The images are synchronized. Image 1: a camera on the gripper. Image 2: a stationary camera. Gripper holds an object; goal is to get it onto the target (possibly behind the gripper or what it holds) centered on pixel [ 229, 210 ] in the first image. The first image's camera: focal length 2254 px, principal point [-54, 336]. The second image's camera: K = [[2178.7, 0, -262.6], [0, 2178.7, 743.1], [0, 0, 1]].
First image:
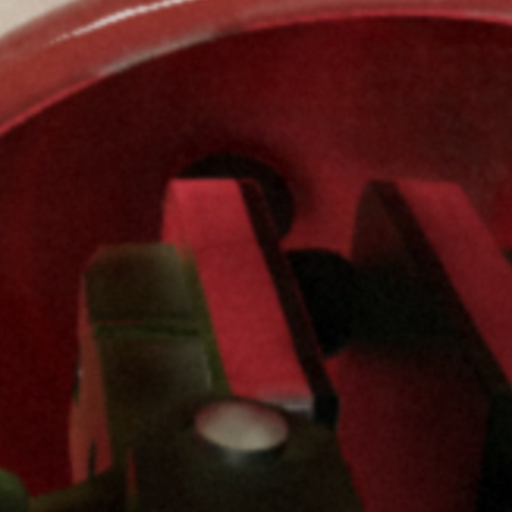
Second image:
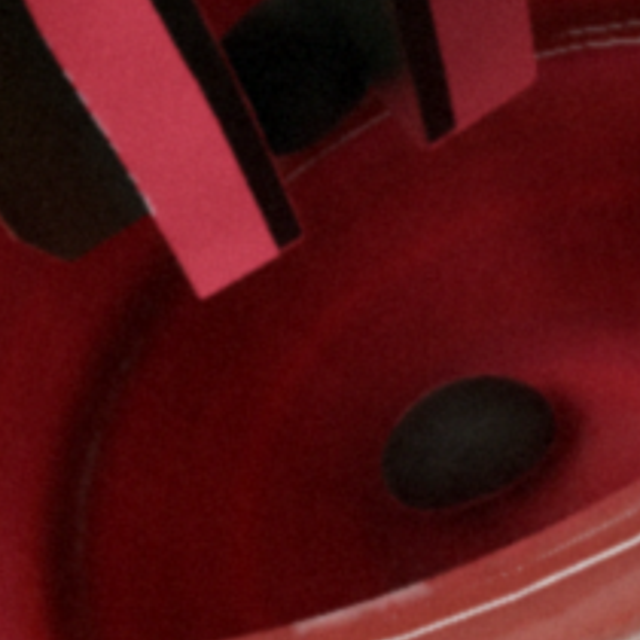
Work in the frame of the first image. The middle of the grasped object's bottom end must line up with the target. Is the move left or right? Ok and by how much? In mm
Left, 4.0 mm

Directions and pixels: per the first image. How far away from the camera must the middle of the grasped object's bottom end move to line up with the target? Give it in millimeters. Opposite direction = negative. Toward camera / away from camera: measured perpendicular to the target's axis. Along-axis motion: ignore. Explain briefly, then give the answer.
The first image: leading end at [297, 292], target at [229, 210]
The second image: leading end at [295, 88], target at [449, 422]
Let g be the gap along the axis, d the offset away from the first image's camera, and s the offset to the right in the first image
s ≈ 4.0 mm
In the first image it looks 7.1 mm out along the axis: 0.33 g + 0.94 d - 0.03 s = 7.1
In the second image it looks 21.6 mm out along the axis: 0.49 g - 0.83 d + 0.27 s = 21.6
Solving: g = 34.4 mm, d = -4.4 mm
=> 4.4

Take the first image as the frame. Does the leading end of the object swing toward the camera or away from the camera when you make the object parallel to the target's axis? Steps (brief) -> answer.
If it were straight, the object would be seen about 22° from end-on
It's seen about 27° from end-on
Its back end leans 27 - 22 = 5° away from the camera, so its leading end points toward the camera
=> Away

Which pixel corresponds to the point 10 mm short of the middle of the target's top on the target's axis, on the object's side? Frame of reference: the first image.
[236, 248]

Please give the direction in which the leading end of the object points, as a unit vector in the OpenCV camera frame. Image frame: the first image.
[0.04, -0.46, 0.89]

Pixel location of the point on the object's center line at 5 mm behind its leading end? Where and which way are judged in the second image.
[272, 45]

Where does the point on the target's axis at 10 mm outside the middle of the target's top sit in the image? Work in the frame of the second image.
[410, 360]

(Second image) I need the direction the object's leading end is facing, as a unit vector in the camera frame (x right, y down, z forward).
[0.47, 0.24, 0.85]

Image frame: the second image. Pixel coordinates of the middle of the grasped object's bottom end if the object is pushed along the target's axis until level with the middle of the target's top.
[444, 347]

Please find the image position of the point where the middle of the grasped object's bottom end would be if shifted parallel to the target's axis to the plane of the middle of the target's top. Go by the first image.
[262, 155]

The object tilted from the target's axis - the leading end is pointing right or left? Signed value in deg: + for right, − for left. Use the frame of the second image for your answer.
-1

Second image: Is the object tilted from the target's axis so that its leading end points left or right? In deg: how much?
Left, 1 degree
